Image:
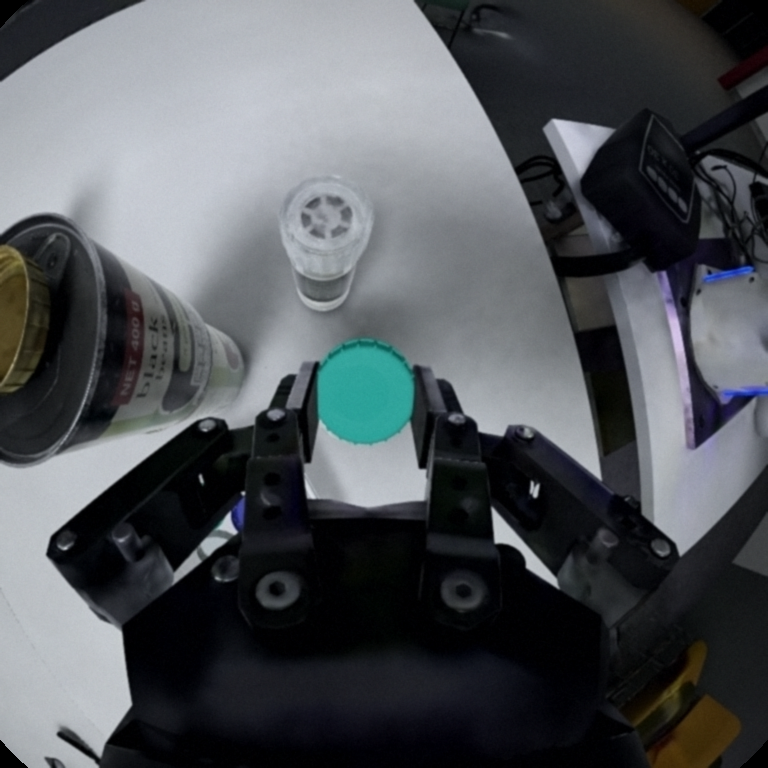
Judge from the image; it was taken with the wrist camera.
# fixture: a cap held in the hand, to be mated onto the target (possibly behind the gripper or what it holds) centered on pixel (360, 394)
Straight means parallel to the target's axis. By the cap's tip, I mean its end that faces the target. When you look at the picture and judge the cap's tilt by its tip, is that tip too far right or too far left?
The tip is too far right.
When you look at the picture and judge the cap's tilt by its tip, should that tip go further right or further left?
The tip should go further left.
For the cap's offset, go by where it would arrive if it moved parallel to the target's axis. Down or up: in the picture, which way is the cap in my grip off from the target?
up
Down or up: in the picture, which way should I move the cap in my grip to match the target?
down
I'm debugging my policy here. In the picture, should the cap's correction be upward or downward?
Downward
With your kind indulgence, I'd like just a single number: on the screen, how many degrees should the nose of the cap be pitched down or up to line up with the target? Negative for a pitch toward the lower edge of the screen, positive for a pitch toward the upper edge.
-16°
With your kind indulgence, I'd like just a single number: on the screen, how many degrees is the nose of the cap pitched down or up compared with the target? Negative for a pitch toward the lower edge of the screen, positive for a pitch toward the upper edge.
+16°
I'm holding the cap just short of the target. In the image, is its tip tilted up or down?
Up
